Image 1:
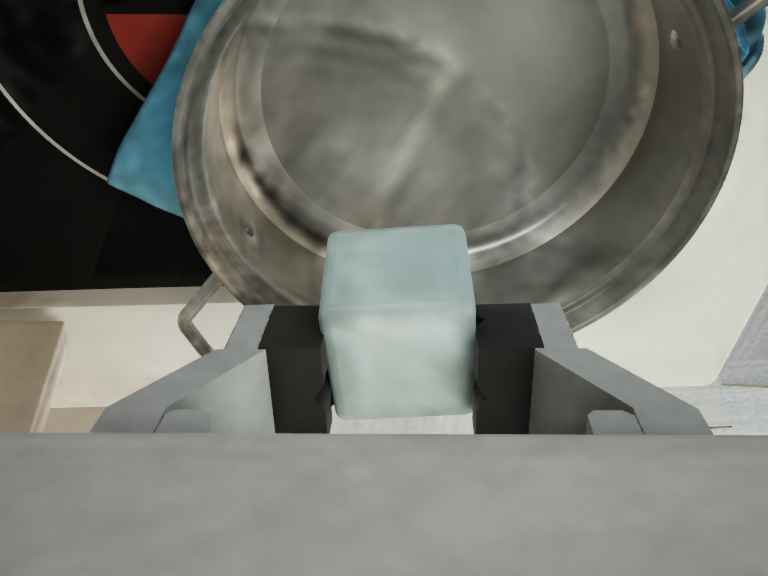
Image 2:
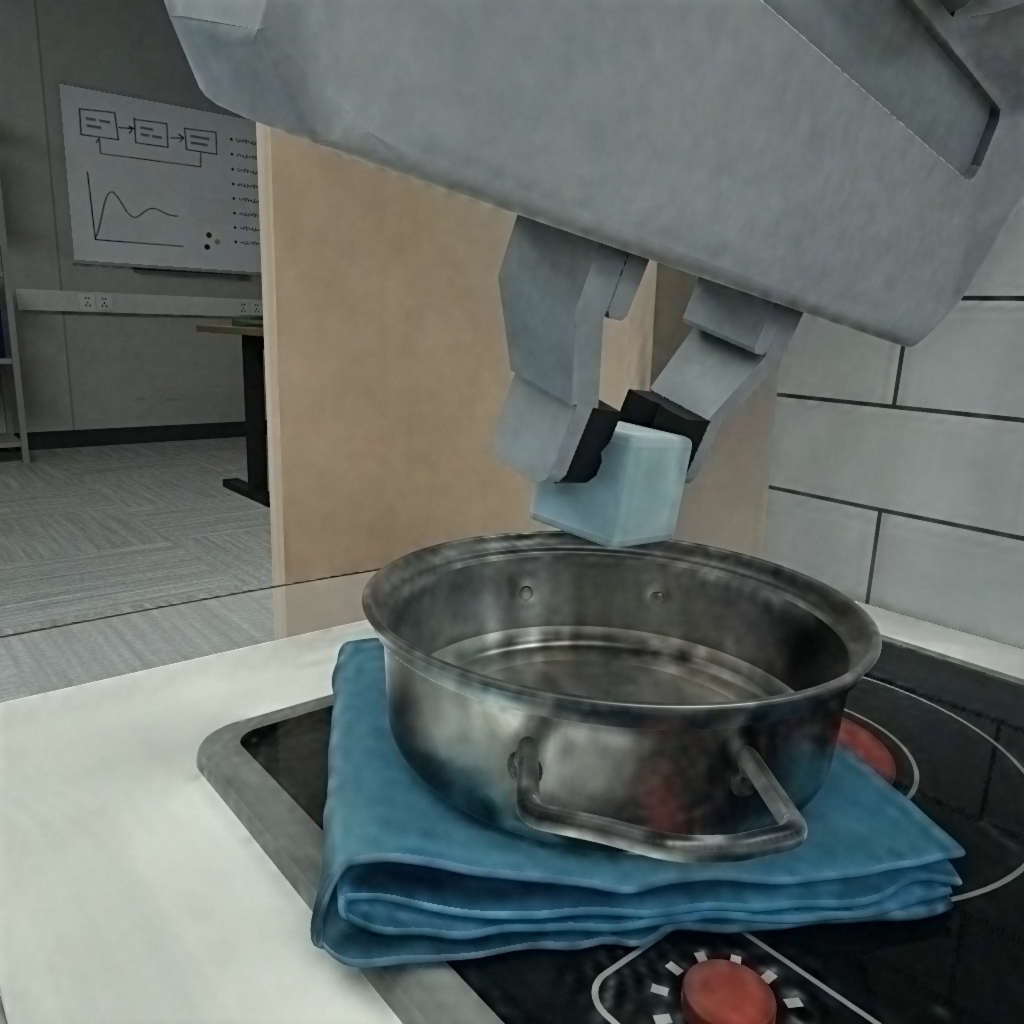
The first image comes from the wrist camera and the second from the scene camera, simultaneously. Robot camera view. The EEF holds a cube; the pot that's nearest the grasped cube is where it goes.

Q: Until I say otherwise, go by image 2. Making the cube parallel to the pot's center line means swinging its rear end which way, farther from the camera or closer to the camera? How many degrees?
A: 1° closer
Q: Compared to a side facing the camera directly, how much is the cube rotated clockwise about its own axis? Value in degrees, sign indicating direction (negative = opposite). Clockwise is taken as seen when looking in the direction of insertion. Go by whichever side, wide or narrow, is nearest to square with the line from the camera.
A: 35
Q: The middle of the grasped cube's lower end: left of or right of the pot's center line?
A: left
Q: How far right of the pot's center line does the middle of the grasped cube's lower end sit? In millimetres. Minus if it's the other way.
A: -3
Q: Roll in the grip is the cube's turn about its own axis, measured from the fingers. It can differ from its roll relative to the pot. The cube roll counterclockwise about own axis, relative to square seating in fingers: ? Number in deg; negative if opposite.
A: 3
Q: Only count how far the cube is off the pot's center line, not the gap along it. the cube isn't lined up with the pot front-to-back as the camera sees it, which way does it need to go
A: forward, toward the camera
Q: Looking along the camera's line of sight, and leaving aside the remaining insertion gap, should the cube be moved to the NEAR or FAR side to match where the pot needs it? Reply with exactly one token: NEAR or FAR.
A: NEAR
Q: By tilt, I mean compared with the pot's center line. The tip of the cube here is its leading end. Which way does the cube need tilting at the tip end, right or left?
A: Right
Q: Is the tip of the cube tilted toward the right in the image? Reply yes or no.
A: no
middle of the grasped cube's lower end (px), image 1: [399, 278]
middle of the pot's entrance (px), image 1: [459, 183]
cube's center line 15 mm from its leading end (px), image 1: [400, 334]
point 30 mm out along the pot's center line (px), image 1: [491, 299]
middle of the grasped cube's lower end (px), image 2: [600, 530]
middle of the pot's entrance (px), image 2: [612, 595]
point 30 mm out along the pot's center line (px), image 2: [622, 449]
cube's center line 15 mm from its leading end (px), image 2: [612, 464]
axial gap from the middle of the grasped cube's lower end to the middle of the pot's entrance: 9 mm
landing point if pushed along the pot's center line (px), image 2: [598, 568]
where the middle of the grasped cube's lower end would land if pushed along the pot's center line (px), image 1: [395, 247]
